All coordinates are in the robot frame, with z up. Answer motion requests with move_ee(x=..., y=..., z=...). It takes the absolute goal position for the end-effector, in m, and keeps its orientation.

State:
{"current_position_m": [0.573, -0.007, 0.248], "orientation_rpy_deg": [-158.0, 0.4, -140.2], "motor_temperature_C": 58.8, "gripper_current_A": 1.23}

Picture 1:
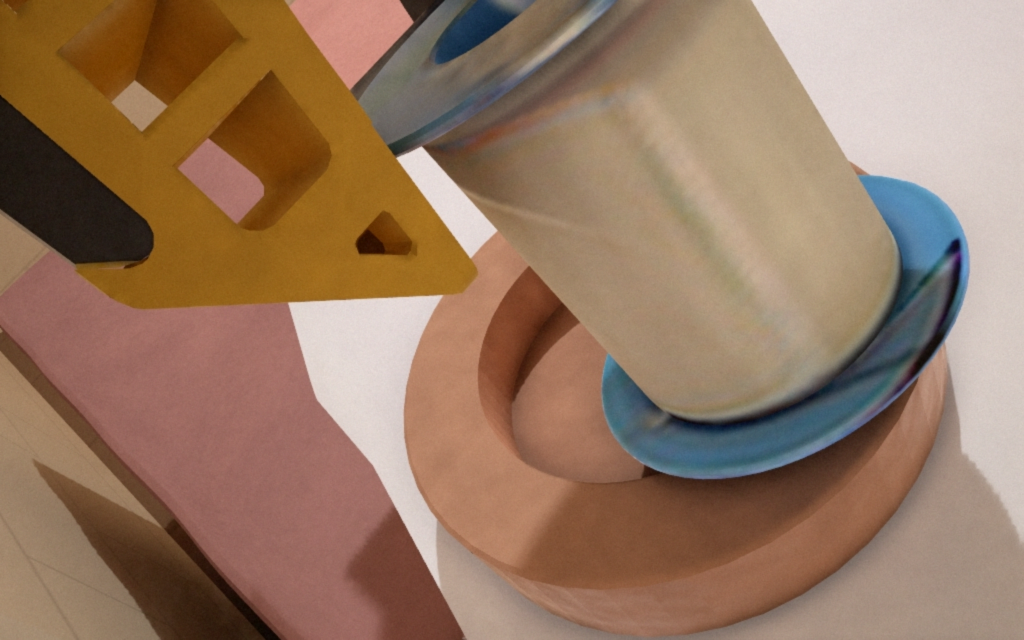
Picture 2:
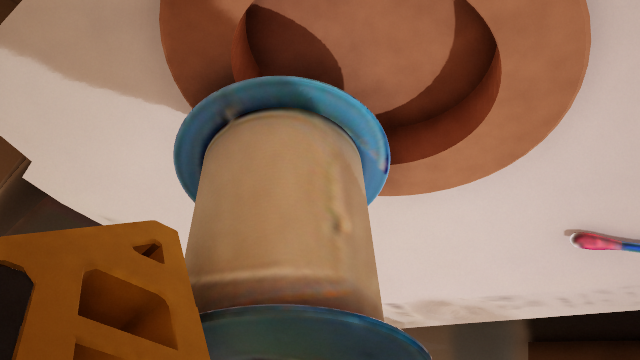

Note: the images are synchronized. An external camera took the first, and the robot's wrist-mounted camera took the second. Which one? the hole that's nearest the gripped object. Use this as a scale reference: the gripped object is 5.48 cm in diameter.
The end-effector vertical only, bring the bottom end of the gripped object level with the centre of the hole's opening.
move_ee(x=0.573, y=-0.007, z=0.238)
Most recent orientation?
[-158.0, 0.4, -140.2]
